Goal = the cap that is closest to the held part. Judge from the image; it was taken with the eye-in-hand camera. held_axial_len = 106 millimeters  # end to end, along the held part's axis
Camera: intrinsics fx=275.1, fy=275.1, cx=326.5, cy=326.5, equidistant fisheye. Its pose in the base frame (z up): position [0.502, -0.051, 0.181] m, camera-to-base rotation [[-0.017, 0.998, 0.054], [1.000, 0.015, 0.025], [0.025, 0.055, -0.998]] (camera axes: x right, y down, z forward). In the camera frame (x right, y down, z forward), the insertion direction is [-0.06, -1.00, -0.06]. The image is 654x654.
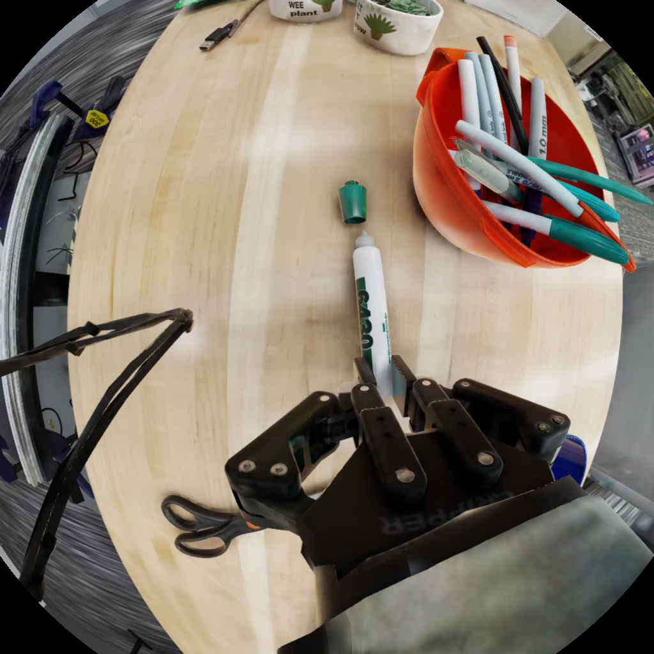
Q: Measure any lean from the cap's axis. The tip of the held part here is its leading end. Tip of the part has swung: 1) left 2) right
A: 1
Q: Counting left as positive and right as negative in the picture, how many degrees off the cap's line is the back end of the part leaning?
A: -2°
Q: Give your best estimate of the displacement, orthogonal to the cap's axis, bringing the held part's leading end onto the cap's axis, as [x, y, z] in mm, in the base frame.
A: [0.4, -5.5, 3.1]
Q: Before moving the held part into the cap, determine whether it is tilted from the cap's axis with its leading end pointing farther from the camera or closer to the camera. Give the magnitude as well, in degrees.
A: farther, 10°
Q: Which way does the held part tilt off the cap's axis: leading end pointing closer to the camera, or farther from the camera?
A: farther
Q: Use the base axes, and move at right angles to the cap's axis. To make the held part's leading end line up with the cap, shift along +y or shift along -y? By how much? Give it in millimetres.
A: -y, 5.5 mm
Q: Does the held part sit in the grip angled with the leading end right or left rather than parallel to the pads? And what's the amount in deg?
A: left, 1°
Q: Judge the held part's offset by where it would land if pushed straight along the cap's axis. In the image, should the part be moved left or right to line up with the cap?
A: Left
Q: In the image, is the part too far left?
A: No
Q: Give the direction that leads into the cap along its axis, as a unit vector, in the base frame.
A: [-1.00, -0.08, 0.00]
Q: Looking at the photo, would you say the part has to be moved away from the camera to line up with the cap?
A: No
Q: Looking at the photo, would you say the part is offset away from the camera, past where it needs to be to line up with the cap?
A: Yes
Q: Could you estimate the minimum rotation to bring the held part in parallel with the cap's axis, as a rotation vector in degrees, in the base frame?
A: [-1, 10, 0]
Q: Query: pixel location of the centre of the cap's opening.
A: (355, 220)
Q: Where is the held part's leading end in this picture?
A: (363, 230)
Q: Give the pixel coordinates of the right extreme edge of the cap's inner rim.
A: (365, 219)
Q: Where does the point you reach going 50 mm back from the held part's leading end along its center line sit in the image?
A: (372, 304)
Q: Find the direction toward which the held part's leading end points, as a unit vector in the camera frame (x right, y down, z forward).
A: [-0.07, -0.99, 0.12]
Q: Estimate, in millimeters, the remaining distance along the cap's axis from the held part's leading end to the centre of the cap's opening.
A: 5.9 mm
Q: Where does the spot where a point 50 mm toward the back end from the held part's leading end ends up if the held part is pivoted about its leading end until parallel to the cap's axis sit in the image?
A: (368, 305)
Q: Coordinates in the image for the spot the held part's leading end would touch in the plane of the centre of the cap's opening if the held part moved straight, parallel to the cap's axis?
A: (362, 221)
